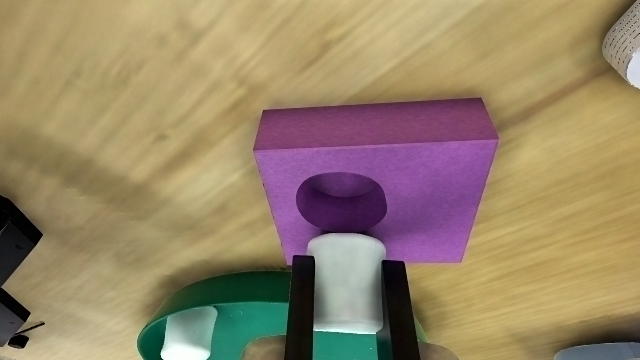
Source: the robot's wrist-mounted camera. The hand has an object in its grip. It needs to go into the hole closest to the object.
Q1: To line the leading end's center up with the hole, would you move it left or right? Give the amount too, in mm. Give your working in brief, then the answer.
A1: Leading end at (346, 242), hole at (340, 205)
Gap along the axis ≈ 4.2 mm
Pushed straight in, it lands at (346, 233)
Its miss has a component of 5.9 px right
Scale that way ≈ 2.89 px/mm
Offset = 5.9 / 2.89 = 2.0 mm
=> 2.0 mm left
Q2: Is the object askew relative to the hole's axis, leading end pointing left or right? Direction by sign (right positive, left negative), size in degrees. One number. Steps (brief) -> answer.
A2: Leading end at (346, 242)
20 mm back along its center line: (345, 301)
If it were straight, that would be at (346, 295)
The difference has a component of 1.3 px left
At about 3.1 px/mm, that's 1.3 / 3.1 = 0.4 mm
Its back end leans asin(0.4 / 20) = 1° that way, so its leading end points right
=> 1
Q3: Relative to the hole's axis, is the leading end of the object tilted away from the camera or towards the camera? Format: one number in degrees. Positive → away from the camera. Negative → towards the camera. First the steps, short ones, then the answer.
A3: If it were straight, the object would be seen about 55° from end-on
It's seen about 72° from end-on
Its back end leans 72 - 55 = 17° away from the camera, so its leading end points towards the camera
=> -17
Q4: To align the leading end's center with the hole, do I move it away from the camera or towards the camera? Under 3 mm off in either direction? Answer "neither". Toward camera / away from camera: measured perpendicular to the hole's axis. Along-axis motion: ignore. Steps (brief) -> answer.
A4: Leading end at (346, 242), hole at (340, 205)
Gap along the axis ≈ 4.2 mm
Pushed straight in, it lands at (346, 233)
Its miss has a component of 27.8 px away from the camera
Scale that way ≈ 1.78 px/mm
Offset = 27.8 / 1.78 = 15.6 mm
=> towards
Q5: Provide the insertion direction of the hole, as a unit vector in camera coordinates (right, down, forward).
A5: [0.05, -0.72, 0.69]
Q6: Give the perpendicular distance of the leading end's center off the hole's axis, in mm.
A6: 15.7
